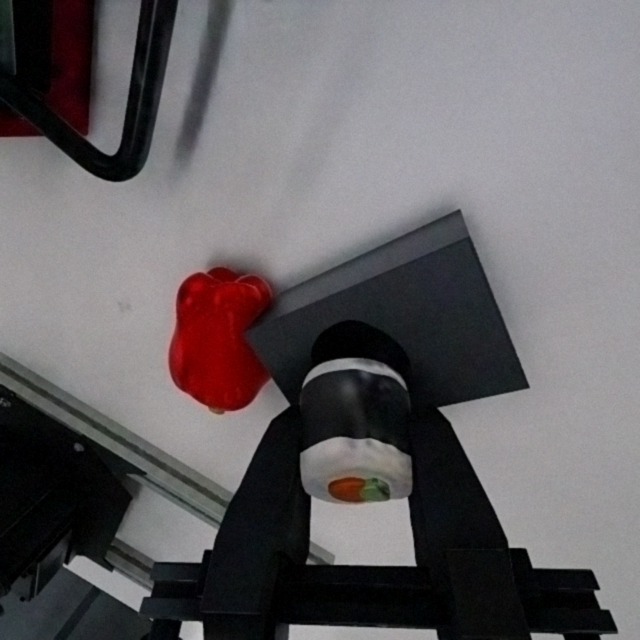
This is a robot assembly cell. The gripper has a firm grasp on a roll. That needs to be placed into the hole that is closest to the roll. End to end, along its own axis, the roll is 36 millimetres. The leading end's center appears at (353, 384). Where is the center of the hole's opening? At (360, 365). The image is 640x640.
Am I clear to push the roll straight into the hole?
Not yet. Tilt the roll's tail end 17° to the left and 15° nearer to the camera, pivoting on its leading end. Then guide it straight in.
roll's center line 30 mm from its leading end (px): (358, 475)
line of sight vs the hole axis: 37°
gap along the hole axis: 12 mm
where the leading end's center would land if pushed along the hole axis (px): (360, 364)
